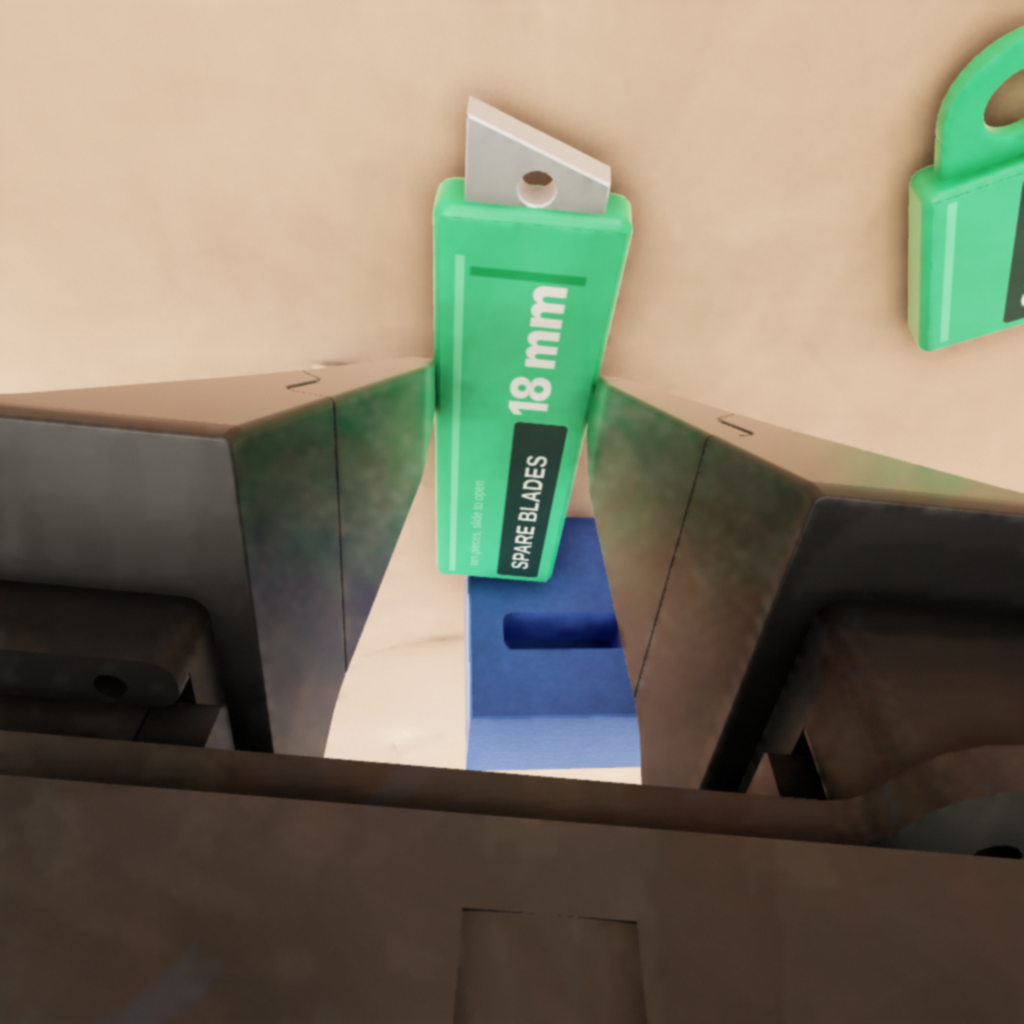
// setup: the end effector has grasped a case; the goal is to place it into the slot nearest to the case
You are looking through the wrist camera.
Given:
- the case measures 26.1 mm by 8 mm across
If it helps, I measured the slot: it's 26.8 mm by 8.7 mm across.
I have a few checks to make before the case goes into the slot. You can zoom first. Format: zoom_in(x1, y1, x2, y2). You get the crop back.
zoom_in(190, 190, 760, 760)
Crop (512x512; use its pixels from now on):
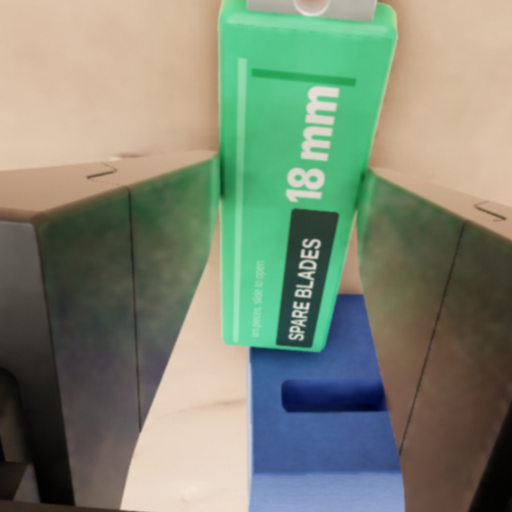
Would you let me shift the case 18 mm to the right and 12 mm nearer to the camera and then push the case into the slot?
No. Turn the case 6° anticlockwise, as seen from its rear end. Then make that move, and push it straight in.
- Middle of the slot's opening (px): [336, 395]
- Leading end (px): [273, 337]
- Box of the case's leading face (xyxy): [222, 321, 323, 354]
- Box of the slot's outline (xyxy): [280, 379, 393, 412]
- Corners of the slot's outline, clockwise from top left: [280, 379], [388, 379], [393, 411], [282, 412]
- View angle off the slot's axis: 28°
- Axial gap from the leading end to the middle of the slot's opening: 1 mm
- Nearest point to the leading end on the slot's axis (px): [337, 393]
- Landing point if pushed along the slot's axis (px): [273, 340]
